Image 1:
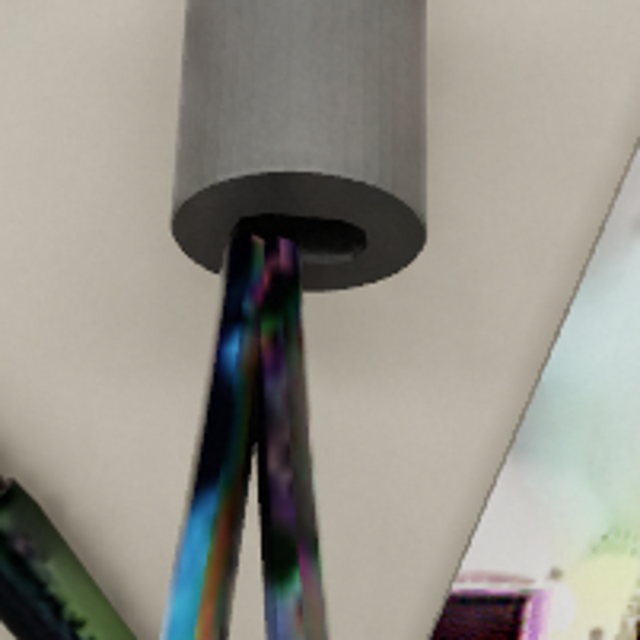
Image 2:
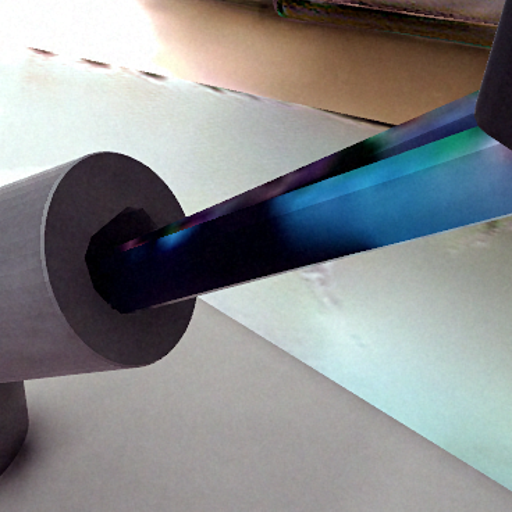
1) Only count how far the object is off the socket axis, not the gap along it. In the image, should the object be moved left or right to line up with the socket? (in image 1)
Right

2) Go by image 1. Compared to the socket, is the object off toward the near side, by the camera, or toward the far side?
Toward the far side, 2 mm.

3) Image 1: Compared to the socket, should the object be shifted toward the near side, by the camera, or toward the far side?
Toward the near side, 2 mm.

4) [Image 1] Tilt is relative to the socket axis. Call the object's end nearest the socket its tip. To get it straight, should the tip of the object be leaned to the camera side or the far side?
Lean it 6° to the camera side.

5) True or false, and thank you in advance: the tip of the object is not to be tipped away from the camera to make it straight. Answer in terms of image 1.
True

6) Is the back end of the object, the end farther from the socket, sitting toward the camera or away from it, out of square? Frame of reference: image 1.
Toward the camera
